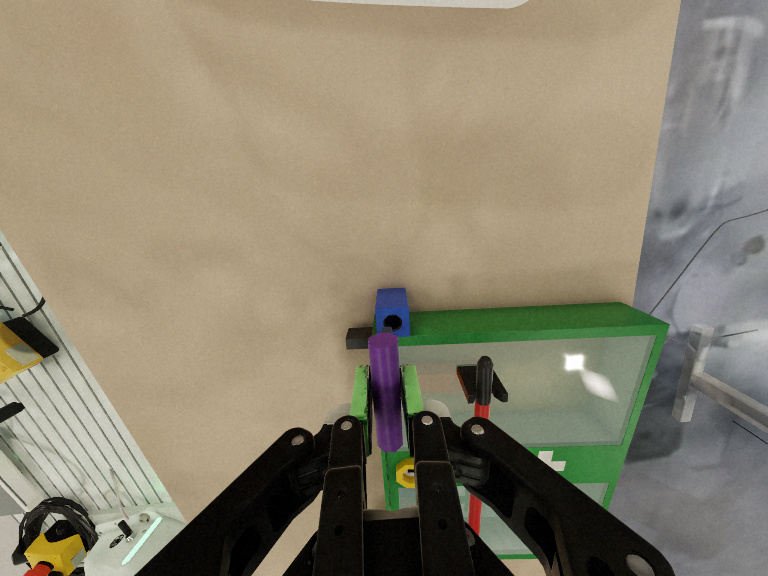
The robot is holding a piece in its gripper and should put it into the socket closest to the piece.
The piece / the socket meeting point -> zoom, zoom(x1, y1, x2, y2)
zoom(360, 280, 460, 380)
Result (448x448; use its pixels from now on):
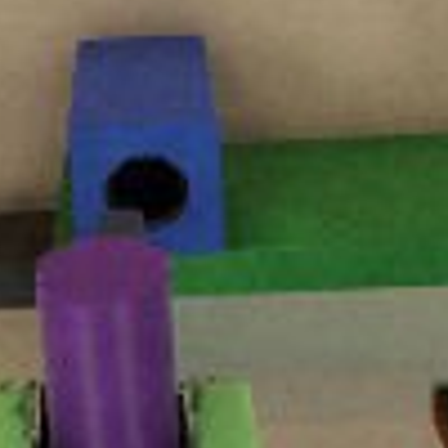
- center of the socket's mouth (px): (146, 193)
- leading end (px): (121, 224)
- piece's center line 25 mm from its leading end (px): (121, 297)
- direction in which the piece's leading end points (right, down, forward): [0.01, -0.32, 0.95]
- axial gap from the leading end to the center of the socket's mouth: 7.4 mm
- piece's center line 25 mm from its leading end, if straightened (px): (120, 298)
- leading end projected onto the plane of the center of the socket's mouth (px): (121, 205)

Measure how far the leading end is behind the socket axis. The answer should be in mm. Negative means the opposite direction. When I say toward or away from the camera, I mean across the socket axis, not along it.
2.5

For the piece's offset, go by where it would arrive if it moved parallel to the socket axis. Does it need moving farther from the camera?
No.
